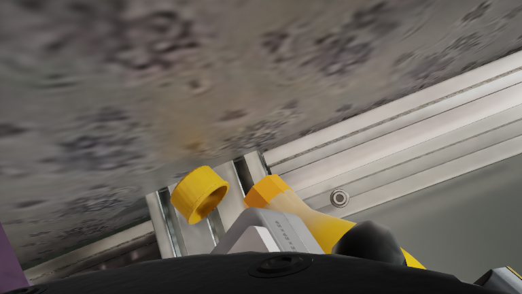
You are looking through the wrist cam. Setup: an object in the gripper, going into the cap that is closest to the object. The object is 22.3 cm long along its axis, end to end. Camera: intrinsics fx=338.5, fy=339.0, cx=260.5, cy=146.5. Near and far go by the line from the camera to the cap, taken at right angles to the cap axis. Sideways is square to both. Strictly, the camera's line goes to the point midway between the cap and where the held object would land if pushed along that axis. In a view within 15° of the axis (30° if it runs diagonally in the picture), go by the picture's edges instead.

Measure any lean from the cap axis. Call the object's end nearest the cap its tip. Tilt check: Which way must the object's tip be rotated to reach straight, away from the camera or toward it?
The tip must be rotated 9° toward the camera.
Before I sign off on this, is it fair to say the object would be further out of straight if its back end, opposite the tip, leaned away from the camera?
No
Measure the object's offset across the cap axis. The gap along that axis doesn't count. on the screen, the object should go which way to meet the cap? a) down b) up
a
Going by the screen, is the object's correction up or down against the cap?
The correction is down on the screen.
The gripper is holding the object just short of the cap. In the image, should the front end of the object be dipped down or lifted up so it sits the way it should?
down
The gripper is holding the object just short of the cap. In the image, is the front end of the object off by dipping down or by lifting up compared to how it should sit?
up
